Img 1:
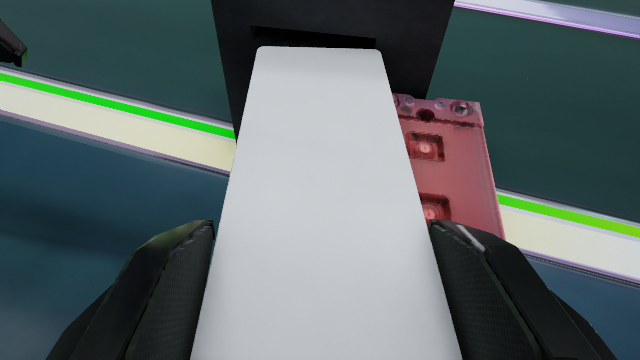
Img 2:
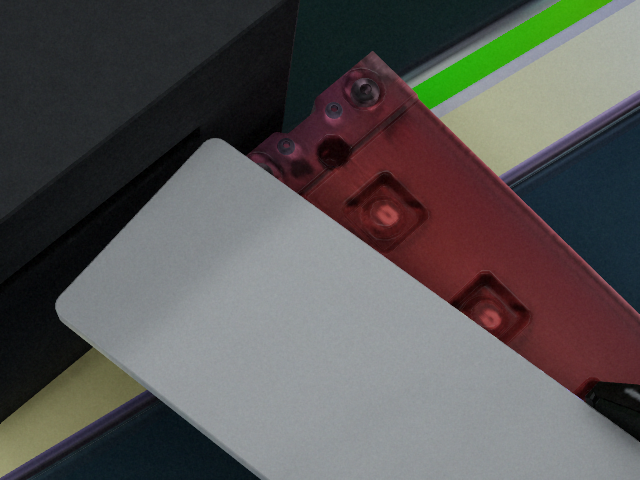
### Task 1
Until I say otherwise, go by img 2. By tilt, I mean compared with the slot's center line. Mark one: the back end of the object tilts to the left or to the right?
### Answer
right
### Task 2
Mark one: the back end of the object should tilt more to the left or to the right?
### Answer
left
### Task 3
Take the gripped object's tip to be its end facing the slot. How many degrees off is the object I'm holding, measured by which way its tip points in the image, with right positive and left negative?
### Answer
-9.3°
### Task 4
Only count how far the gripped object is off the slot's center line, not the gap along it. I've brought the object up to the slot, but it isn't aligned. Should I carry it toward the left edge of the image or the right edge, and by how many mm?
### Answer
The left edge, 3 mm
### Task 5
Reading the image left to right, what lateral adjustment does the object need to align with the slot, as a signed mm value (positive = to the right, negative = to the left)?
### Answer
-3 mm
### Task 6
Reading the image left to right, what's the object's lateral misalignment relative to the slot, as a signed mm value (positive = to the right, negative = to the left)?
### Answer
+3 mm
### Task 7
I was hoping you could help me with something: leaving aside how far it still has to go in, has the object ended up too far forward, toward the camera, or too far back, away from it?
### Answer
back
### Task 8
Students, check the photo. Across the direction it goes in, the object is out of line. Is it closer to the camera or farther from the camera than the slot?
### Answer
Farther
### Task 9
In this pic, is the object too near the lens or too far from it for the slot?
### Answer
Too far
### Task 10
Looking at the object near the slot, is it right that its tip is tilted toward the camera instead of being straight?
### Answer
No
